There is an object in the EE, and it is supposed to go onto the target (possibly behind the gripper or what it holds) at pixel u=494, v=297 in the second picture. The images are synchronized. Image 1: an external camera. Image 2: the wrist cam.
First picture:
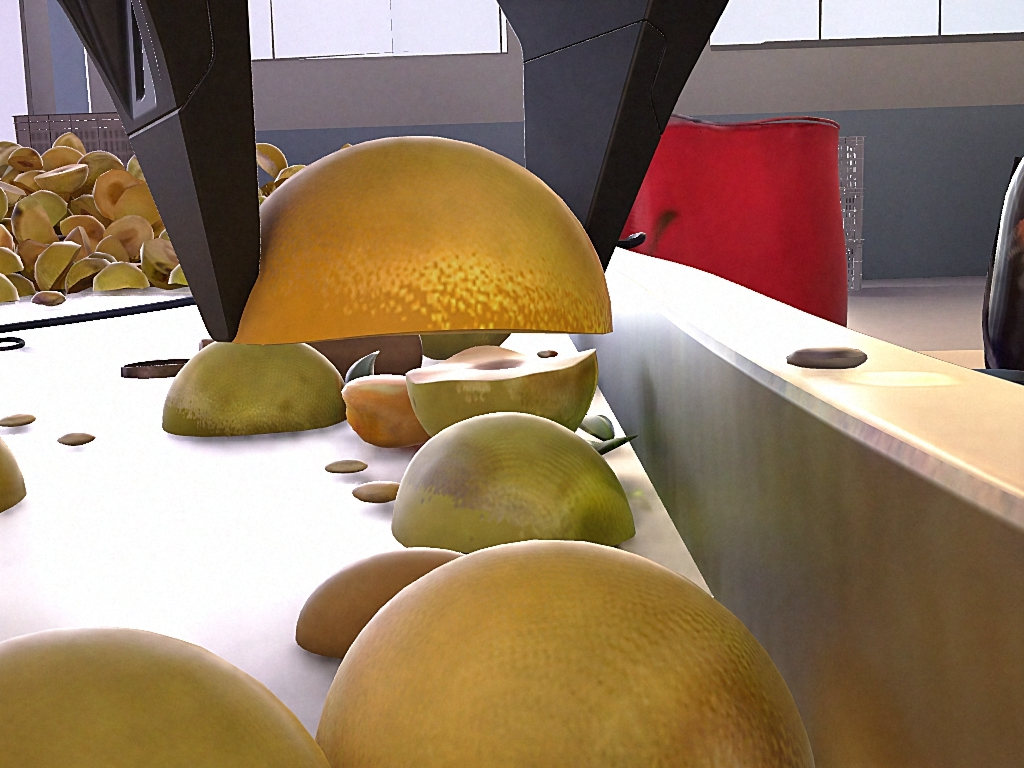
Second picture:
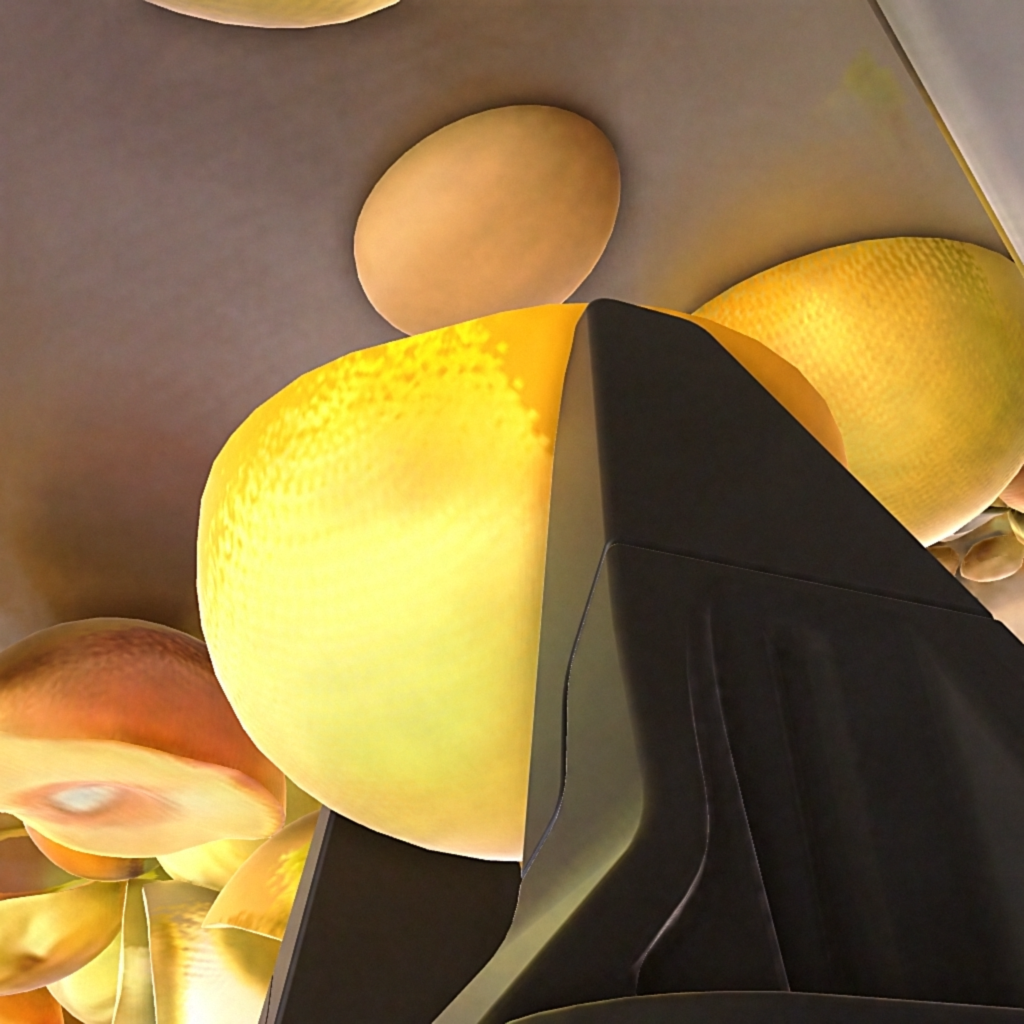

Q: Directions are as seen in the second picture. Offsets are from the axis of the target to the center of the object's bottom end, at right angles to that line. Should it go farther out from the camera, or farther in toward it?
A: Farther out from the camera, 4 mm.

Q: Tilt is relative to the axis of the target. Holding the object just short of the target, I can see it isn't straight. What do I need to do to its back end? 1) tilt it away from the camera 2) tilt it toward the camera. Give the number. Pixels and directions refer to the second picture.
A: 1
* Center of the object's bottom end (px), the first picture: (416, 338)
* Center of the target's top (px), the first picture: (408, 553)
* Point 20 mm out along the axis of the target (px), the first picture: (402, 437)
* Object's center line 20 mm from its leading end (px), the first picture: (415, 217)
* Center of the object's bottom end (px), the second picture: (526, 527)
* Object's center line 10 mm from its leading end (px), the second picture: (534, 609)
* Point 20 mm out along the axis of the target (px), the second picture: (508, 427)
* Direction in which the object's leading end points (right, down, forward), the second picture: [-0.07, -0.79, 0.60]
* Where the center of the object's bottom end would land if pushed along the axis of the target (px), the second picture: (496, 271)
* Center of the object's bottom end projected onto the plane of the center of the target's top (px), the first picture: (426, 547)

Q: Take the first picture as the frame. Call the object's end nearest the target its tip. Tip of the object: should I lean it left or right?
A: Right.

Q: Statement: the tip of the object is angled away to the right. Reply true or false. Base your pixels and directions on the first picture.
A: false
